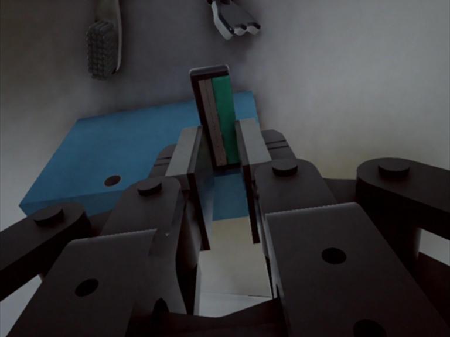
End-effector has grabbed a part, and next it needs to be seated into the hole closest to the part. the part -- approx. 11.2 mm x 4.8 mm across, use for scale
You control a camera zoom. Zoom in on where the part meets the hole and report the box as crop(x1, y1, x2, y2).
crop(140, 70, 320, 250)
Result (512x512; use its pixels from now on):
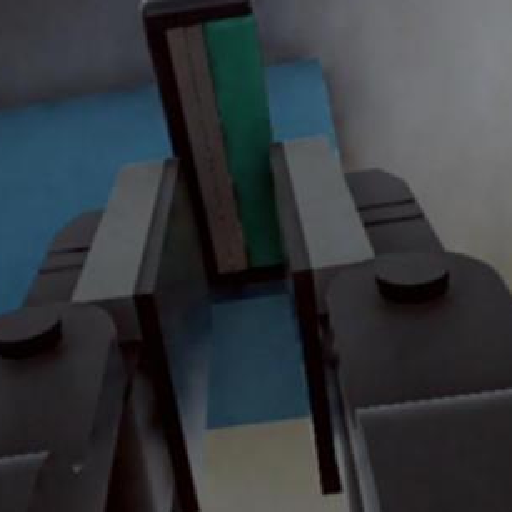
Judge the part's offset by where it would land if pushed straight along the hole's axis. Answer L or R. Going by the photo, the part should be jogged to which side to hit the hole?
R
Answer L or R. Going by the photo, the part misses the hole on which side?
L
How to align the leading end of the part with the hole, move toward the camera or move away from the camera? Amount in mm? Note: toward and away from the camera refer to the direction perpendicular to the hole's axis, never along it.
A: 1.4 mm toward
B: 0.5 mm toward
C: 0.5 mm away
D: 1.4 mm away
D
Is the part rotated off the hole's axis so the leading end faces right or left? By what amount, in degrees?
left, 1°
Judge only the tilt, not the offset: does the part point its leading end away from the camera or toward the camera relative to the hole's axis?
away
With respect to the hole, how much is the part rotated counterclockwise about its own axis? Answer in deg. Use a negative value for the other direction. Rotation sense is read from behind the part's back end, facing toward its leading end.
+1
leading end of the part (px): [246, 270]
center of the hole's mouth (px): [266, 265]
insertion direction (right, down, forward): [0.17, 0.77, 0.62]
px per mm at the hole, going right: 7.7
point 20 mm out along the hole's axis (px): [240, 132]
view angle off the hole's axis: 52°
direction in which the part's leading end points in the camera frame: [0.14, 0.69, 0.71]
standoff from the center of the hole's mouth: 1.0 mm
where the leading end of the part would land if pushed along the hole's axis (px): [248, 276]
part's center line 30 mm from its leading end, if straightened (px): [201, 54]
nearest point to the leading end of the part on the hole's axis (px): [265, 260]
